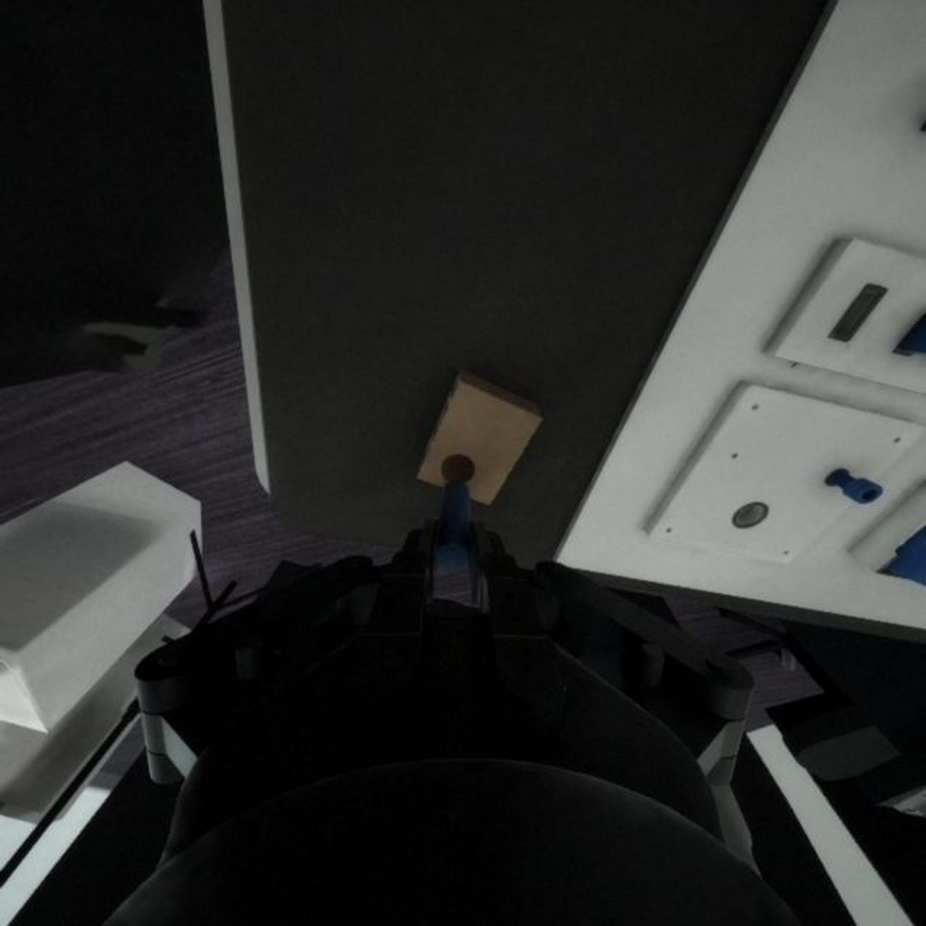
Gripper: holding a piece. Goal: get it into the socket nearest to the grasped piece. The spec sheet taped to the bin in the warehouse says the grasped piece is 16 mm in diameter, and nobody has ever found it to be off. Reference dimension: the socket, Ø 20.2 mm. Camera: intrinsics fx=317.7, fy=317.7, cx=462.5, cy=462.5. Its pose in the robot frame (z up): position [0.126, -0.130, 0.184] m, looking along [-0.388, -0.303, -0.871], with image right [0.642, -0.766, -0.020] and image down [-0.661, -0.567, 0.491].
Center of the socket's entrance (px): (457, 469)

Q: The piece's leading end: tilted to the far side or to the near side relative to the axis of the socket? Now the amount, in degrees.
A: Near side, 2°

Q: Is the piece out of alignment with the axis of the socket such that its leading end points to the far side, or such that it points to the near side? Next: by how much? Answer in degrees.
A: Near side, 2°

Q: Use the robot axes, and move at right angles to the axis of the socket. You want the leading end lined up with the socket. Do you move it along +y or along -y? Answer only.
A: +y

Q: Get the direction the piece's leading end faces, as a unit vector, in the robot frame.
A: [0.02, 0.02, -1.00]
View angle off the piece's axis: 36°

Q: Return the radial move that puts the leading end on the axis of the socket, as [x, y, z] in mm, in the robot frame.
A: [10.0, 7.0, 0.0]
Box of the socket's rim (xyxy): [440, 454, 475, 483]
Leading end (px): (456, 491)
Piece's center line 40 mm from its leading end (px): (453, 540)

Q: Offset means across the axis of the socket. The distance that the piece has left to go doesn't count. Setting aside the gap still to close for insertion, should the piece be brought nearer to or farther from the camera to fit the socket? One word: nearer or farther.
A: nearer

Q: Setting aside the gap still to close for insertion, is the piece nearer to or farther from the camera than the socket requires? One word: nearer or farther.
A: farther

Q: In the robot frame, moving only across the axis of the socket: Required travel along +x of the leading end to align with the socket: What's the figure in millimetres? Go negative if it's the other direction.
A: 10

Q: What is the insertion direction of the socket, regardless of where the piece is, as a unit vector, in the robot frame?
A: [0.00, 0.00, -1.00]
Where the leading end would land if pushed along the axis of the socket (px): (456, 486)
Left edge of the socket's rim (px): (440, 468)
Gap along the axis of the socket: 5 mm

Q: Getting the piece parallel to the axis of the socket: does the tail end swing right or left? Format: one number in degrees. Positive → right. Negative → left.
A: -1

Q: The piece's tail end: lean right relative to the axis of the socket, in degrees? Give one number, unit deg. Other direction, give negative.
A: 1
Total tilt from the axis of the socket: 2°
